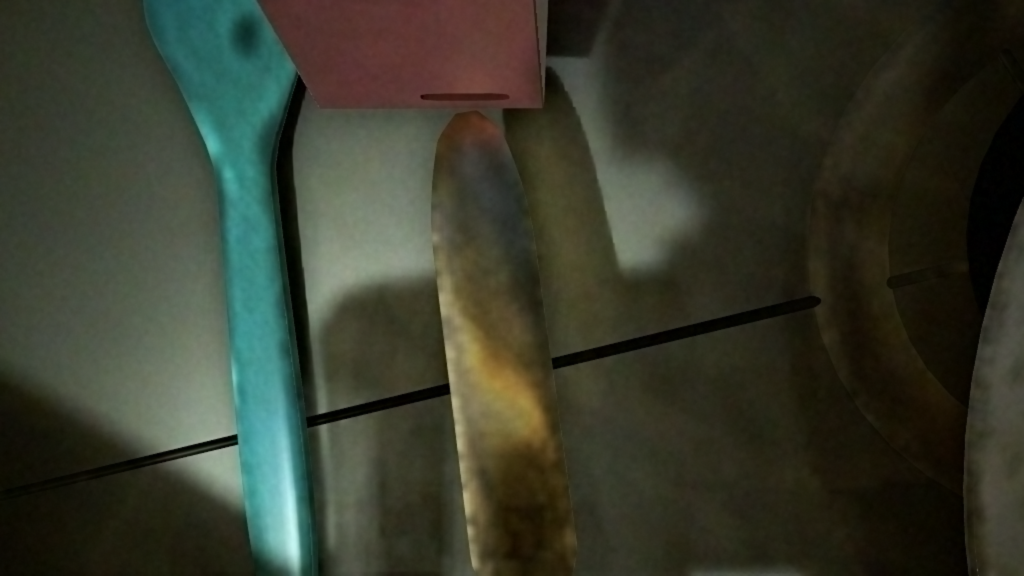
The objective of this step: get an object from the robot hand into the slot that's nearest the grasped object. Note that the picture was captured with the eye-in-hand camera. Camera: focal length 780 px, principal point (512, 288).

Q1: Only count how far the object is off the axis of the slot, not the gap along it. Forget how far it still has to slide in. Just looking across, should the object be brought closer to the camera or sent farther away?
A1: closer
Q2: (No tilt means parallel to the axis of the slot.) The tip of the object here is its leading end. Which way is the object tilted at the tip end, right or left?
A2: Left
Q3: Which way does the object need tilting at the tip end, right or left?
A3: Right
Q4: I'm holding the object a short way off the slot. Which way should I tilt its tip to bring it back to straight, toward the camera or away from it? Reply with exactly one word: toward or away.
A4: away
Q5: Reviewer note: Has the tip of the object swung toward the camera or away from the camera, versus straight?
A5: The tip has swung 11° toward the camera.
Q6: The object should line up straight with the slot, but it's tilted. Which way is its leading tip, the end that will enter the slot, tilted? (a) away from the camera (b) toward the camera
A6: b
